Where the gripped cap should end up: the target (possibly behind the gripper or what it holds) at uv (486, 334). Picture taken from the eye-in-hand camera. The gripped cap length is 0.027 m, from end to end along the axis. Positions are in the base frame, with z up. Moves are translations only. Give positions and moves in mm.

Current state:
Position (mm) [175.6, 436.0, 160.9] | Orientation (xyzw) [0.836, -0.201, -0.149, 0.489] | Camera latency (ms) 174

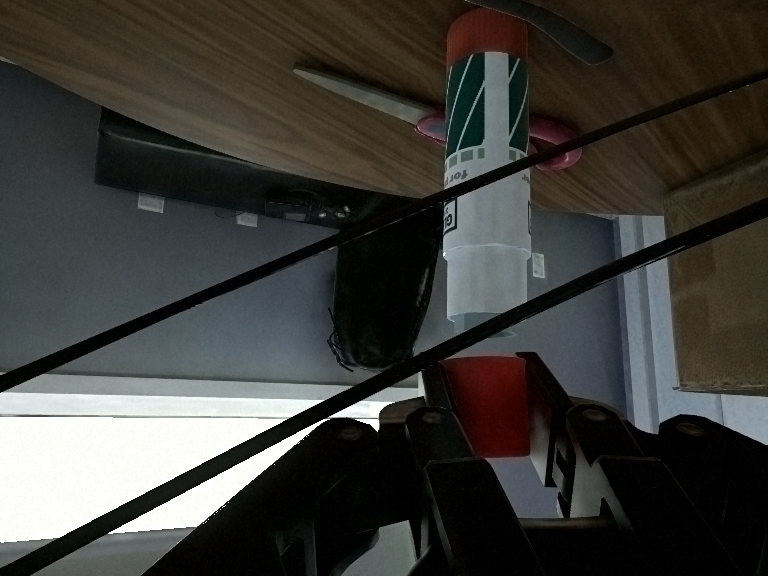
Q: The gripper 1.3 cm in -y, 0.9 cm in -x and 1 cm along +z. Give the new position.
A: [166.6, 423.0, 170.9]
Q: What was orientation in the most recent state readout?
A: [0.836, -0.201, -0.149, 0.489]
